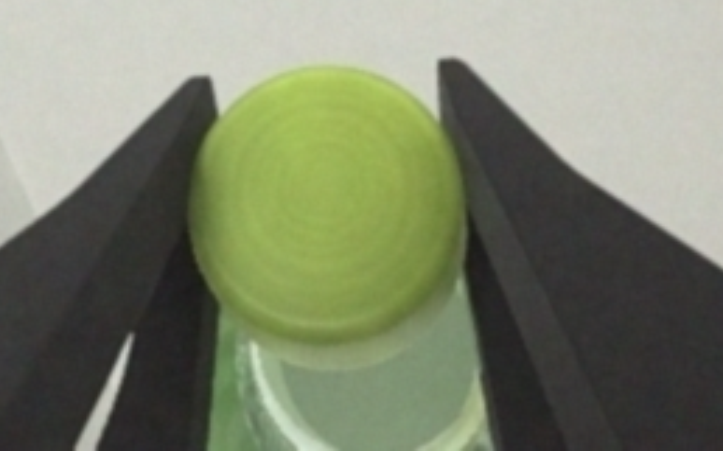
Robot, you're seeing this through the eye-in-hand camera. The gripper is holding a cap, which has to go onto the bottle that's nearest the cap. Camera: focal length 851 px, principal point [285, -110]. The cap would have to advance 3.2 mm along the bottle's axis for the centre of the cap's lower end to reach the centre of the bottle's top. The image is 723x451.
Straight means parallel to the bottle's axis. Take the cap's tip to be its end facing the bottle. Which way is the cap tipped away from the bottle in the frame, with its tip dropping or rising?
dropping

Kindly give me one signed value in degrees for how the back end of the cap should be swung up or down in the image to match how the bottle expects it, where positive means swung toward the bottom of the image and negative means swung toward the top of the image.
+5°

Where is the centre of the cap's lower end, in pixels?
[332, 223]

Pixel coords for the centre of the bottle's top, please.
[368, 320]

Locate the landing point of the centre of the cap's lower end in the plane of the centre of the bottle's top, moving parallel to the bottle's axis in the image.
[334, 230]

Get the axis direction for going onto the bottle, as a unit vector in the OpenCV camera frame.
[0.13, 0.56, 0.82]

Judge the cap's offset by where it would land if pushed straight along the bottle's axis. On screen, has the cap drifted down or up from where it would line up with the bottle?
Up
